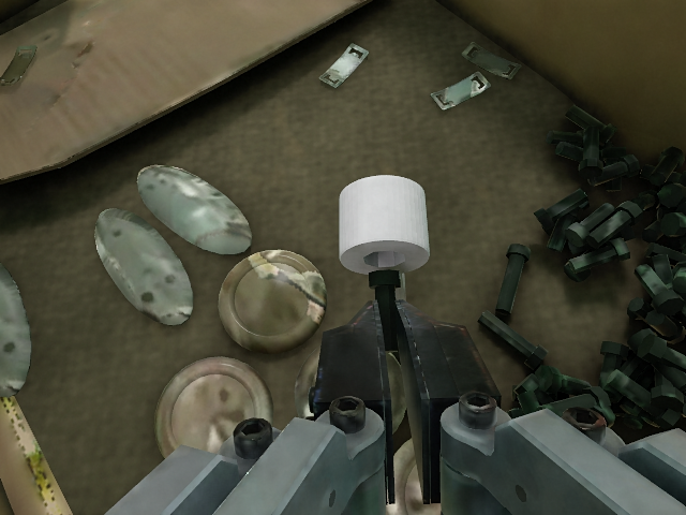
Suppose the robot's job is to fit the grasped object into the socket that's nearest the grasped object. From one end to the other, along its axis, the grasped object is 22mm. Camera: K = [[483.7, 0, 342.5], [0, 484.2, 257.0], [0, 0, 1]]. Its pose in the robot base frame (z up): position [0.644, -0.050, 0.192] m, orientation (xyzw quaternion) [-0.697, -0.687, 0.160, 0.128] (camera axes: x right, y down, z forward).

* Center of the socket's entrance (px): (384, 259)
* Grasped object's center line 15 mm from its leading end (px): (387, 326)
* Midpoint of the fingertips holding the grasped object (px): (385, 307)
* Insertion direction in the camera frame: [0.00, -0.92, 0.40]
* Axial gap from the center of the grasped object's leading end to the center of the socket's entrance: 0.0030 m
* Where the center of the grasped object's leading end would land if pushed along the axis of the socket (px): (383, 263)
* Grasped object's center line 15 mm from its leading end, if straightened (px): (386, 325)
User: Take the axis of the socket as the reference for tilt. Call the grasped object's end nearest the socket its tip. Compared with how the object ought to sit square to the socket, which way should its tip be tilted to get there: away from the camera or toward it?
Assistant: Away from the camera
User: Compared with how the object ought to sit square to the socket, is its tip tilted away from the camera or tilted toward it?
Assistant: Toward it
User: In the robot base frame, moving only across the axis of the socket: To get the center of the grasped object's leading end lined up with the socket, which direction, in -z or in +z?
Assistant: +z
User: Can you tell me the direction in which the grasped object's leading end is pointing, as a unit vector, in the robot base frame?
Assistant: [-0.98, -0.02, 0.18]
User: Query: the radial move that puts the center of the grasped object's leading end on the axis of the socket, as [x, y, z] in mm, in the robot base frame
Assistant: [0.0, 0.0, 2.6]
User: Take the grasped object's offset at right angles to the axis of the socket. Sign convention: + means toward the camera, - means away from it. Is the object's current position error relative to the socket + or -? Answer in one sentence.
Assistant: The error is -.
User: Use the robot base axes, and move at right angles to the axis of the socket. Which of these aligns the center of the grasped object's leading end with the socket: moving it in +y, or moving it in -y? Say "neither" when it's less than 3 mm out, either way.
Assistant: neither
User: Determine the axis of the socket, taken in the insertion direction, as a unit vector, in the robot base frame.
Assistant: [-1.00, 0.00, 0.00]
